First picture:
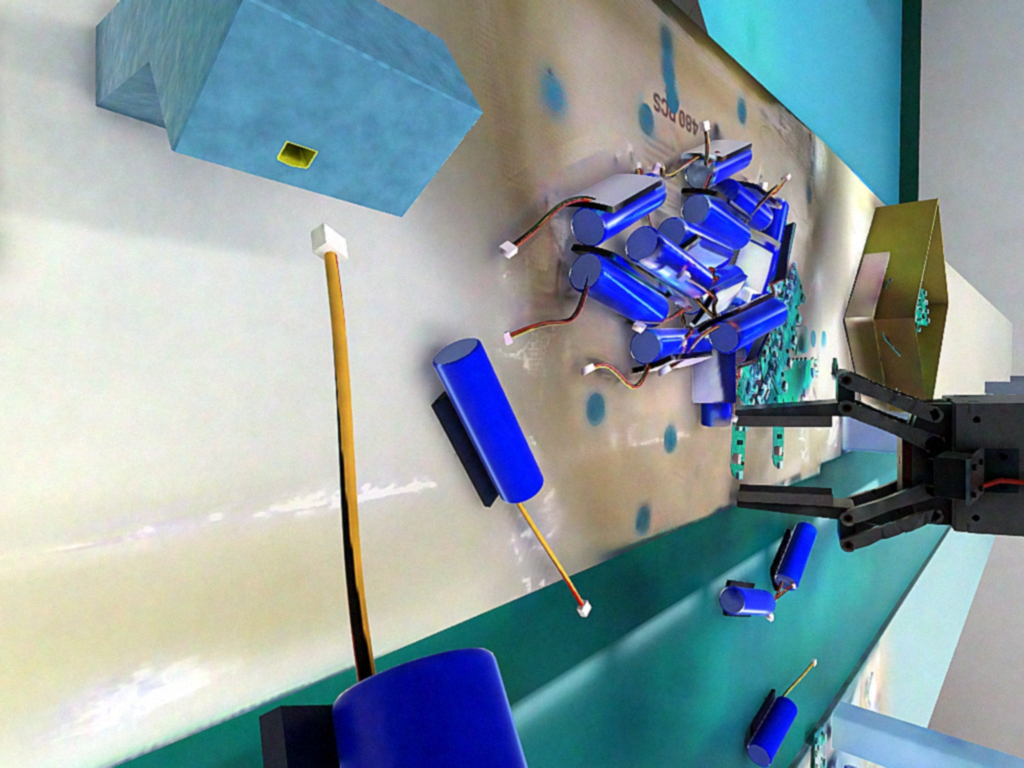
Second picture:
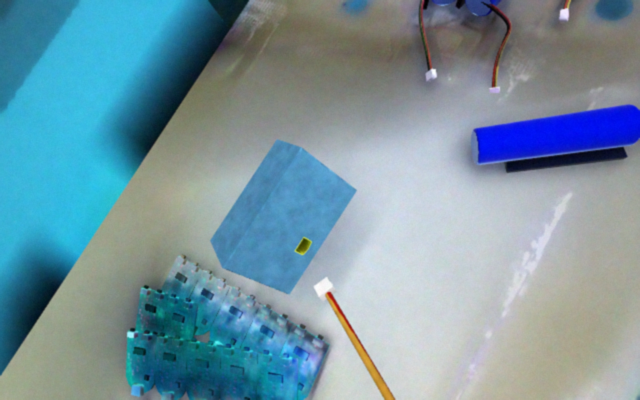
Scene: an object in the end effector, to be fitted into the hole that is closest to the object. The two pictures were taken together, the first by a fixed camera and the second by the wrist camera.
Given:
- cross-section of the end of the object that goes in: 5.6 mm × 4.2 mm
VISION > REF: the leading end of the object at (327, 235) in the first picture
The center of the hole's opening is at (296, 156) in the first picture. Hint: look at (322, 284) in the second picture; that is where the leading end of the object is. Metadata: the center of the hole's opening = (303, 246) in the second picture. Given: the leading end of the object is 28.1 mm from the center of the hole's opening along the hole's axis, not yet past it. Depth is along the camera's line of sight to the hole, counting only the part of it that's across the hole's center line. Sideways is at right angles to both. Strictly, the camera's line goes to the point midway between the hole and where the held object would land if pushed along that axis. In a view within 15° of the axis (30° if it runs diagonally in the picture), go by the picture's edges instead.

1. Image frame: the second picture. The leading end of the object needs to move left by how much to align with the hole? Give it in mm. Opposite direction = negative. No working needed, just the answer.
-5.1
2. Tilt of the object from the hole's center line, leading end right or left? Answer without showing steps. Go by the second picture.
Right
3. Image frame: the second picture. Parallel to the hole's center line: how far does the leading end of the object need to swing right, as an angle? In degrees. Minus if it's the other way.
-9
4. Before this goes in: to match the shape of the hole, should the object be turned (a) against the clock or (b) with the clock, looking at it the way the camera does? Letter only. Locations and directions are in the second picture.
a
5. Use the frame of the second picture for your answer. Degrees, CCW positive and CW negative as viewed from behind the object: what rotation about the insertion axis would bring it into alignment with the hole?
19°
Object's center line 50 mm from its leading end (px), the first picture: (381, 471)
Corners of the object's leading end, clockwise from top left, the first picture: (309, 233), (323, 221), (345, 238), (331, 249)
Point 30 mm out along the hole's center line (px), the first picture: (336, 264)
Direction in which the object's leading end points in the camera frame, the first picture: [-0.31, -0.79, 0.53]
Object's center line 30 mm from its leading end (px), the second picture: (362, 355)
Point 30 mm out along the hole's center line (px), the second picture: (340, 281)
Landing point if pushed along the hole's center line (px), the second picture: (290, 249)
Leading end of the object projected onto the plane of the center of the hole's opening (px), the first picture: (289, 131)
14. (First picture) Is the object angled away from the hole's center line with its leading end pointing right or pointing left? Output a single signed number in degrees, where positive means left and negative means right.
-5
